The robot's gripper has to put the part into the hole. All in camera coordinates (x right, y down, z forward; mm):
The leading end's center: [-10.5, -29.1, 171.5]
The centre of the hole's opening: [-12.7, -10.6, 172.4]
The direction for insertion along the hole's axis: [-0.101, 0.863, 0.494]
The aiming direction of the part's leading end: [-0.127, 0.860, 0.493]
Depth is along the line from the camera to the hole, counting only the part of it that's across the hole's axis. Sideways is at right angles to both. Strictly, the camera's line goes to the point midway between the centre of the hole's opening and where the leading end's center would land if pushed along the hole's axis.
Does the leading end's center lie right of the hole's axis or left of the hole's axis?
Right

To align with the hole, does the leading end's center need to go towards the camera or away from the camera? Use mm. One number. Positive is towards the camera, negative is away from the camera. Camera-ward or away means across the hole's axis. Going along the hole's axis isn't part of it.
8.4

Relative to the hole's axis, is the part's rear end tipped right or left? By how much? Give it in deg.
1 degree right
